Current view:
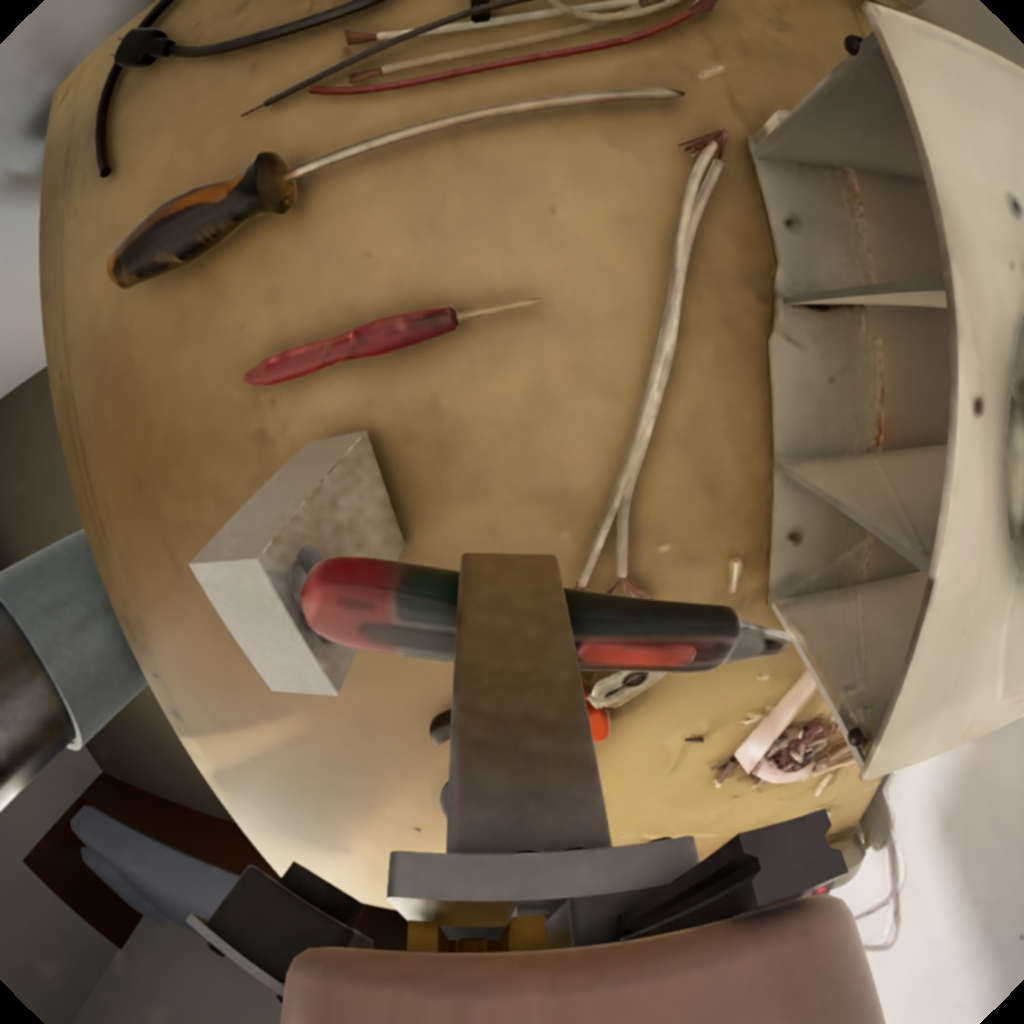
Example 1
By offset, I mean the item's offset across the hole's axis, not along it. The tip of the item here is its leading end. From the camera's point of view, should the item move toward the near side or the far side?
Toward the far side.
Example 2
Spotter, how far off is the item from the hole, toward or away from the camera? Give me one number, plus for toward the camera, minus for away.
+7.9 mm
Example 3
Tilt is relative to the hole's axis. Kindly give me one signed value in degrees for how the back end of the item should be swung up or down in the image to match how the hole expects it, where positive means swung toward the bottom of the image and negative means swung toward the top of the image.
-11°
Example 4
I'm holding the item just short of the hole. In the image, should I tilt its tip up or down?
Down
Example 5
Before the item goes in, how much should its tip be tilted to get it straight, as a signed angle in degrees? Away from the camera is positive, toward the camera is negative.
+10°
